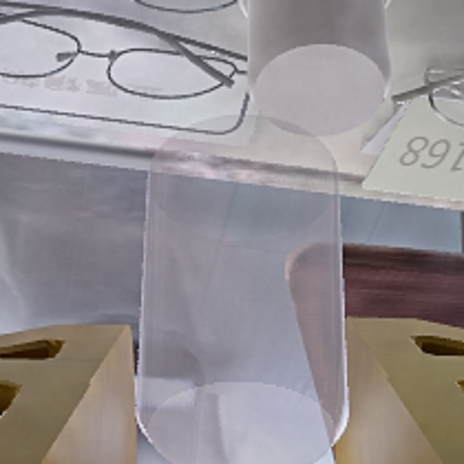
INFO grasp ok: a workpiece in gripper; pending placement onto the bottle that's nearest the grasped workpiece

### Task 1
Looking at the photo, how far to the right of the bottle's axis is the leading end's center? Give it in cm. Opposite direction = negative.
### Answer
-0.7
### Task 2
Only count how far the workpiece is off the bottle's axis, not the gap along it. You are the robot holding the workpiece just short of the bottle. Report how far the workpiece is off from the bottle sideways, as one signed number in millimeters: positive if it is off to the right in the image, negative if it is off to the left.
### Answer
-7 mm
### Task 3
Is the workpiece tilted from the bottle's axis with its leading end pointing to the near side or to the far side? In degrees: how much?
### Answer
1 deg to the far side
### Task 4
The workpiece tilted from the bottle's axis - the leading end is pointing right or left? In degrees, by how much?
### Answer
0 deg
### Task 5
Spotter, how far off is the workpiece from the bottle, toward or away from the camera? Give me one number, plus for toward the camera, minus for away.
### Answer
-2 mm
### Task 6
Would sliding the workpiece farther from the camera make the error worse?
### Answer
Yes
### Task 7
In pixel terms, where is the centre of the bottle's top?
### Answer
[319, 92]
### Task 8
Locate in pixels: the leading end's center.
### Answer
[242, 181]
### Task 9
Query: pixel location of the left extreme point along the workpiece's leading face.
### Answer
[148, 183]
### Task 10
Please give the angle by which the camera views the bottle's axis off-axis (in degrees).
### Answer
45
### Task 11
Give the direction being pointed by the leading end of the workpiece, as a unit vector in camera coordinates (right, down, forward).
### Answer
[0.05, -0.76, 0.65]
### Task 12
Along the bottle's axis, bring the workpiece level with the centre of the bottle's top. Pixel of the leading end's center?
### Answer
[243, 112]
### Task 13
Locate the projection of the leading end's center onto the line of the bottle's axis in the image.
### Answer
[322, 161]
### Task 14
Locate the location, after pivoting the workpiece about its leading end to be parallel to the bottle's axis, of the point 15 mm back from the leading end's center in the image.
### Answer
[241, 323]
